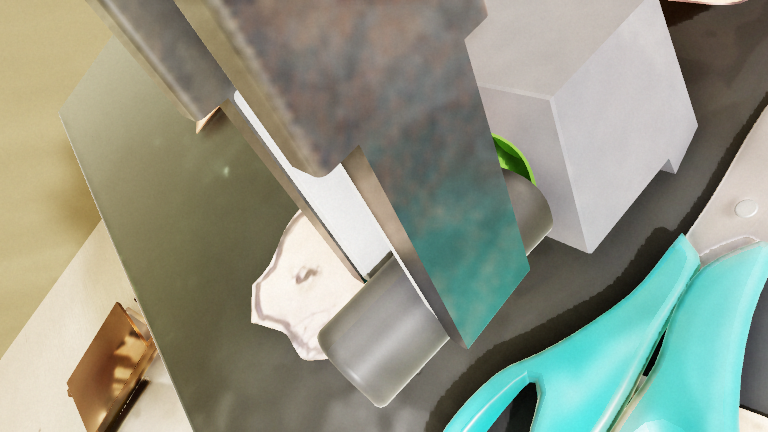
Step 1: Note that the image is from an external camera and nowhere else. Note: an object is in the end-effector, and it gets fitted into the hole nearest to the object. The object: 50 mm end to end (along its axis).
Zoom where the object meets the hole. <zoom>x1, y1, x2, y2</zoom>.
<zoom>300, 50, 670, 420</zoom>
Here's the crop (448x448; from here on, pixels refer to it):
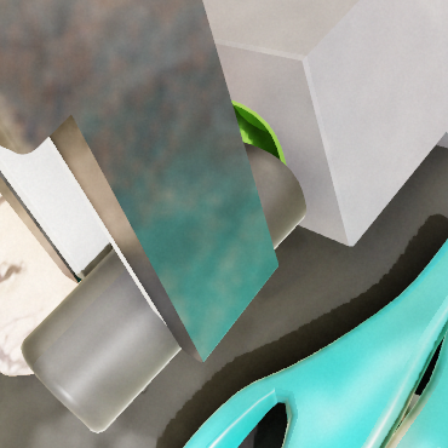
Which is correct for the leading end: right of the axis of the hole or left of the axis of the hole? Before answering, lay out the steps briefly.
Leading end at (260, 177), hole at (232, 138)
Gap along the axis ≈ 3.8 mm
Pushed straight in, it lands at (274, 162)
Its miss has a component of 46.4 px right
Scale that way ≈ 5.75 px/mm
Offset = 46.4 / 5.75 = 8.1 mm
Answer: Right
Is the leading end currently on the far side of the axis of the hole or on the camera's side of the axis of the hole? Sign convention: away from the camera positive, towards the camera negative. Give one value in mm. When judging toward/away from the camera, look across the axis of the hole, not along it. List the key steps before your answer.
Leading end at (260, 177), hole at (232, 138)
Gap along the axis ≈ 3.8 mm
Pushed straight in, it lands at (274, 162)
Its miss has a component of 9.5 px towards the camera
Scale that way ≈ 2.77 px/mm
Offset = 9.5 / 2.77 = 3.4 mm
Answer: -3.4
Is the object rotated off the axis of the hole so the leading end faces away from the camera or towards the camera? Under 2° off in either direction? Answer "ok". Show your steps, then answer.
Leading end at (260, 177)
30 mm back along its center line: (142, 301)
If it were straight, that would be at (144, 305)
The difference has a component of 0.8 px towards the camera
At about 1.35 px/mm, that's 0.8 / 1.35 = 0.6 mm
Its tail end leans asin(0.6 / 30) = 1° that way, so its leading end points away from the camera
Answer: ok
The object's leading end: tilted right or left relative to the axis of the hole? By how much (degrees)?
Right, 1°
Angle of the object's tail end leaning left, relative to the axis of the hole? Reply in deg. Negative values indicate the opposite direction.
1
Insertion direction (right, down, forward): [0.68, -0.68, 0.28]
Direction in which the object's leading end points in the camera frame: [0.69, -0.66, 0.29]
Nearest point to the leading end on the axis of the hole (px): (219, 152)
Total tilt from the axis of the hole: 2°
